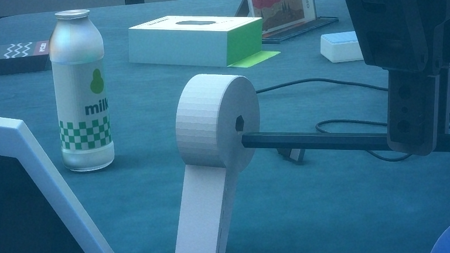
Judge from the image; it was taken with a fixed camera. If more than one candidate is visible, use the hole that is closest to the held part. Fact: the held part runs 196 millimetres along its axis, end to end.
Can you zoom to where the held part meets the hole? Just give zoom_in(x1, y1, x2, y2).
zoom_in(220, 90, 320, 190)
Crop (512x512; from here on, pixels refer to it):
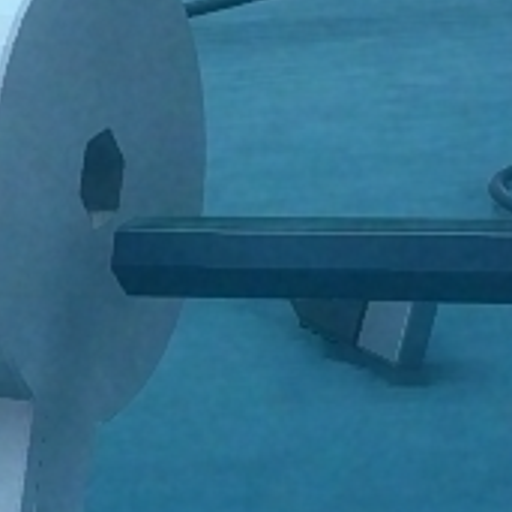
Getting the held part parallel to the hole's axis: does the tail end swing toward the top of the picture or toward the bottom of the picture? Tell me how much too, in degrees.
3° down
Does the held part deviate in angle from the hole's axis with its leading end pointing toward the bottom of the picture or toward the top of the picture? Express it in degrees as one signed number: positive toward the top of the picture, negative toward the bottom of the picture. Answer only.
-3
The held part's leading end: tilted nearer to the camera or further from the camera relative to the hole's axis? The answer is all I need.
further
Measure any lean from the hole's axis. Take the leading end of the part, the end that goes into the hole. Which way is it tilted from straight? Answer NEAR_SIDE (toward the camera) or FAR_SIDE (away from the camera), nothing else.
FAR_SIDE
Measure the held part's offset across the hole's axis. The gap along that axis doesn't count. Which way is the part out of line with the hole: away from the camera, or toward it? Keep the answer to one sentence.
It is out of line toward the camera.
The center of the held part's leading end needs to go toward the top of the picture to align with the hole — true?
yes
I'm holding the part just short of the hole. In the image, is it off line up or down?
down
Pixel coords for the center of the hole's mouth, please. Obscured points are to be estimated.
(102, 178)
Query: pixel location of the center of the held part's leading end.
(130, 255)
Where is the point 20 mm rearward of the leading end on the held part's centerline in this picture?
(297, 258)
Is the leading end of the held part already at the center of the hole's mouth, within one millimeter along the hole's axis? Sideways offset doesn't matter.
no
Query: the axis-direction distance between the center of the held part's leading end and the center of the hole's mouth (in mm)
5
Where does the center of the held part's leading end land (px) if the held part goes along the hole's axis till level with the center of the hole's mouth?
(85, 252)
